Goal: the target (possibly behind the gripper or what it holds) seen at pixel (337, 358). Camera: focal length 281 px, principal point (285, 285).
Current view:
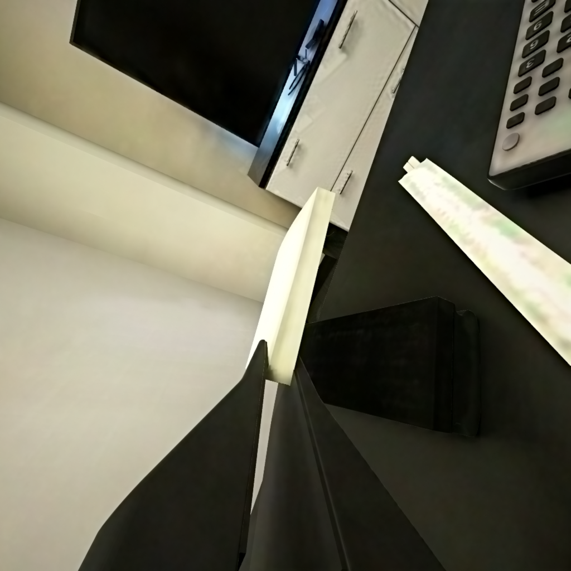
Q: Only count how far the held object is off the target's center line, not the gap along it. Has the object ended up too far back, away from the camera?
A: No
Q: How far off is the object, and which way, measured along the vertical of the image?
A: 23.6 mm toward the top
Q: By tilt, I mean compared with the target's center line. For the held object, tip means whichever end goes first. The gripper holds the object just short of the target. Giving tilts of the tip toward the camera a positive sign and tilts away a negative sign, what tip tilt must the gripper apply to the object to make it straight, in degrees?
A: -12°
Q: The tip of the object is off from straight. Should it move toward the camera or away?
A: away
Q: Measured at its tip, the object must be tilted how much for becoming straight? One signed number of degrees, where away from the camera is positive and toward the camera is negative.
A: +12°
